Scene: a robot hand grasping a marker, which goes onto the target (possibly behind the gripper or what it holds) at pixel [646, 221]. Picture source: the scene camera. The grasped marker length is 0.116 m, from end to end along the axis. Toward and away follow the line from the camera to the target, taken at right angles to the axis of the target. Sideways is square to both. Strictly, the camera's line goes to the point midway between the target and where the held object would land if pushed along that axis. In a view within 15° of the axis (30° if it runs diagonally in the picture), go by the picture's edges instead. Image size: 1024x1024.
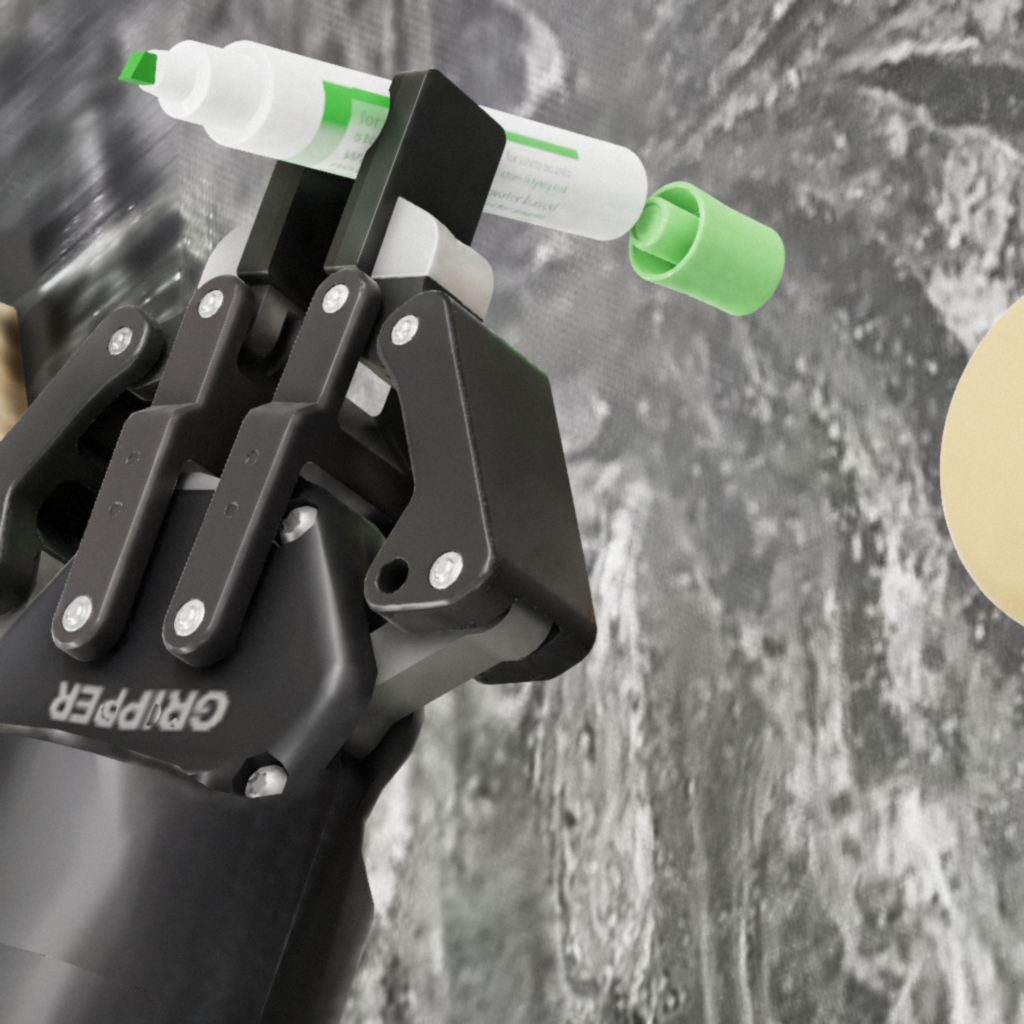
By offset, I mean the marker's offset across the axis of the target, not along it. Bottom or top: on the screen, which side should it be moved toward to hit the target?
bottom

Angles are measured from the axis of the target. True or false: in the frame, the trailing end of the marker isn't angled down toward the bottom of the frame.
False

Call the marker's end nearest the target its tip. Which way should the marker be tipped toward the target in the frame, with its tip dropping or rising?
dropping

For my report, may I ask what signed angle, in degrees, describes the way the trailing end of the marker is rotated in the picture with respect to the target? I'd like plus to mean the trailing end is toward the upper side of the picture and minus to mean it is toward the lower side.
-7°

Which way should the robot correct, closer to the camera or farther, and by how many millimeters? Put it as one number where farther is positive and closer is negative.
-6.7 mm

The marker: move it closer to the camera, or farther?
Closer

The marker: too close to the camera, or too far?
Too far

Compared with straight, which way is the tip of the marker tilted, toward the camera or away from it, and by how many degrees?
Away from the camera, 10°

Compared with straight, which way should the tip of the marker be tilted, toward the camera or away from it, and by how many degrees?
Toward the camera, 10°

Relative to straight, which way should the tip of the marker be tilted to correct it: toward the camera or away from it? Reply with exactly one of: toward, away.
toward
